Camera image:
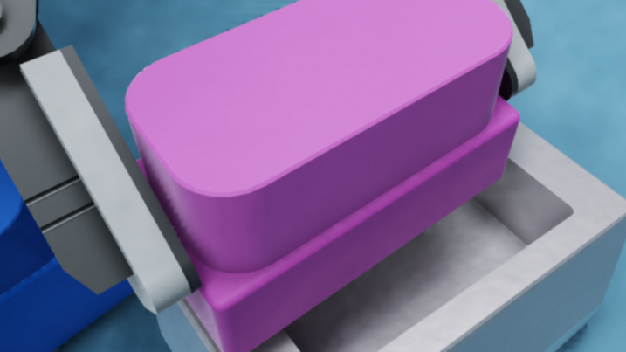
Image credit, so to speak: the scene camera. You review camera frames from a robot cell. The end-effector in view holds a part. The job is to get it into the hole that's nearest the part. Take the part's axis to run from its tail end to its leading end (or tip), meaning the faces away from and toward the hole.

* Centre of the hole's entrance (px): (414, 234)
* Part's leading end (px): (334, 201)
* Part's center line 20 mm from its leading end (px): (335, 134)
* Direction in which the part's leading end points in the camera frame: [-0.11, 0.67, 0.73]
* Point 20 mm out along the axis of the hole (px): (420, 162)
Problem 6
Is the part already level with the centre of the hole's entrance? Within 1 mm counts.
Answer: No
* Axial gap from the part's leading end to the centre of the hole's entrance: 10.1 mm
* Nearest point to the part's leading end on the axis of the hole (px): (417, 199)
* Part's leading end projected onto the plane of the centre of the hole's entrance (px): (335, 236)
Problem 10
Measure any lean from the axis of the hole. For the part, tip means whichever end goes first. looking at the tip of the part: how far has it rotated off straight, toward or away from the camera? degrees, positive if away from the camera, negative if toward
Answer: +9°
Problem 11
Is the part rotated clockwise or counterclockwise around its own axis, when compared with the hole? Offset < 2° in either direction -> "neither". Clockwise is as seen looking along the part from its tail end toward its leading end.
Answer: neither
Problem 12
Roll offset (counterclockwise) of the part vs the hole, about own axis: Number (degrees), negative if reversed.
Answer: 1
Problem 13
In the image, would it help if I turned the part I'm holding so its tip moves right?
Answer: Yes
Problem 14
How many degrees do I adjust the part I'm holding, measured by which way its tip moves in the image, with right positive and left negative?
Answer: 2°
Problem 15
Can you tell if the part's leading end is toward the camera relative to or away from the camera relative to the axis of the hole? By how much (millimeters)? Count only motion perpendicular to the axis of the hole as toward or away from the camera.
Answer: Toward, 0.8 mm
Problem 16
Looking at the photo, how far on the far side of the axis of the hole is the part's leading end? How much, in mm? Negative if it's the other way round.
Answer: -0.8
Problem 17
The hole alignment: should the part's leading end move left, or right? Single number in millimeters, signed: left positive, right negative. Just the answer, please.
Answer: -15.8
